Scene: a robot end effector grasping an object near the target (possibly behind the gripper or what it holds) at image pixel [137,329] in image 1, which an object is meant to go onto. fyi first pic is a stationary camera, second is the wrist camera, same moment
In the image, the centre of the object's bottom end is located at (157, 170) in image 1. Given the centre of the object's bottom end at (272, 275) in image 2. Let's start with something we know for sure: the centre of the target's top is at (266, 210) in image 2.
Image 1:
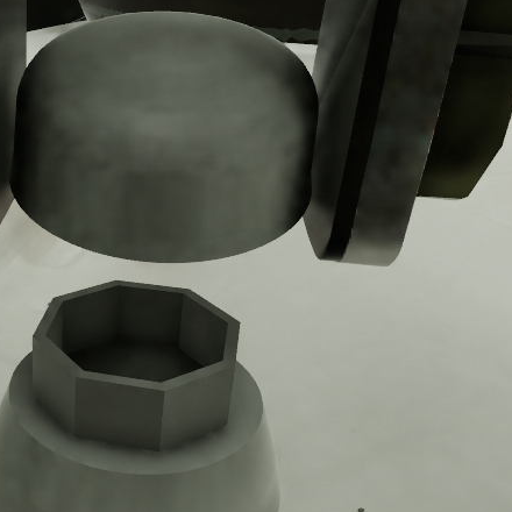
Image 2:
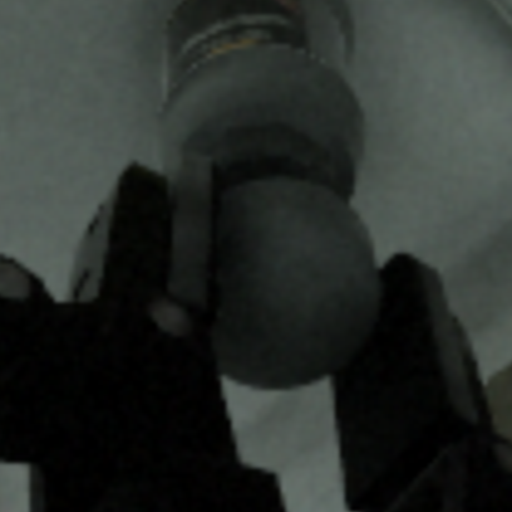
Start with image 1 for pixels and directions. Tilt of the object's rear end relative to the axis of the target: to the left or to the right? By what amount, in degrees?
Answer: 0.9° right
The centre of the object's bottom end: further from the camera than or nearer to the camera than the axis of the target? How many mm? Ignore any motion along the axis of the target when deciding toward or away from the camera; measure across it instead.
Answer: 1.5 mm nearer
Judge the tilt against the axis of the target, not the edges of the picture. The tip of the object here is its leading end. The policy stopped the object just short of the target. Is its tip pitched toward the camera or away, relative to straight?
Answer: Its tip is pitched away from the camera.
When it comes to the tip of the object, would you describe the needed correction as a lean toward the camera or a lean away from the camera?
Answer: Toward
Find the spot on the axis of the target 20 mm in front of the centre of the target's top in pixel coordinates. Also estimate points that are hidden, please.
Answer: (148, 169)
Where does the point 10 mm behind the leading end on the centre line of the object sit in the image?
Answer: (165, 81)
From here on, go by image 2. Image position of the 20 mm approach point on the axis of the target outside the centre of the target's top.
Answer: (273, 283)
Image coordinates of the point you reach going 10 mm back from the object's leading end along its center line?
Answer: (283, 305)
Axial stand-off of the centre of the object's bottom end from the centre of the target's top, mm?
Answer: 20.4 mm
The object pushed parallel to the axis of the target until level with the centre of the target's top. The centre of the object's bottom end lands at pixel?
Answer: (266, 201)
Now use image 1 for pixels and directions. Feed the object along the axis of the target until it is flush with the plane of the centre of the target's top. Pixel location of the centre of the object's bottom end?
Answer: (145, 336)
